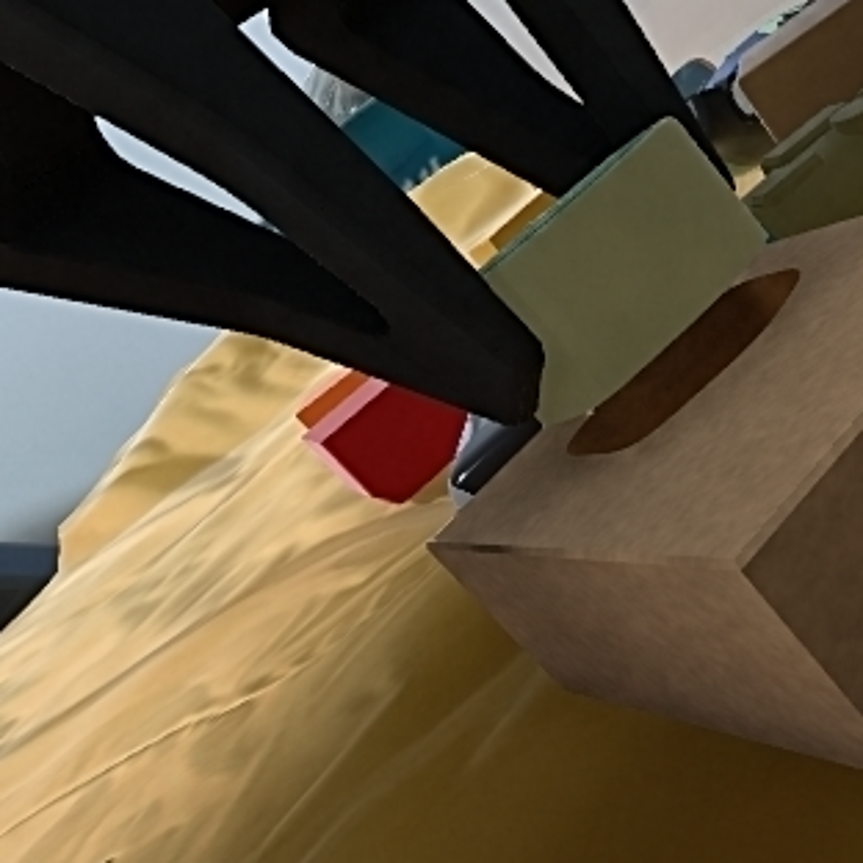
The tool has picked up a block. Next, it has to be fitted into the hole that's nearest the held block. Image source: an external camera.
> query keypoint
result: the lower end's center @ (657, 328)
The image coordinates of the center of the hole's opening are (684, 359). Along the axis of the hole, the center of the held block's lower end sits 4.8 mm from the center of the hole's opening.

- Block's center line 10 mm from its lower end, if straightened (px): (598, 253)
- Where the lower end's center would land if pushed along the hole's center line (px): (684, 362)
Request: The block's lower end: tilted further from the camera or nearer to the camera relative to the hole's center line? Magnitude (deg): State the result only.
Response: 5 degrees nearer
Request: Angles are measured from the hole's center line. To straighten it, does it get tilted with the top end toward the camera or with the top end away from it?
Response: Top toward
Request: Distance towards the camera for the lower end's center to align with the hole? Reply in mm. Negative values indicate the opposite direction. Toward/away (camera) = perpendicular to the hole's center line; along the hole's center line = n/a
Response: -0.9
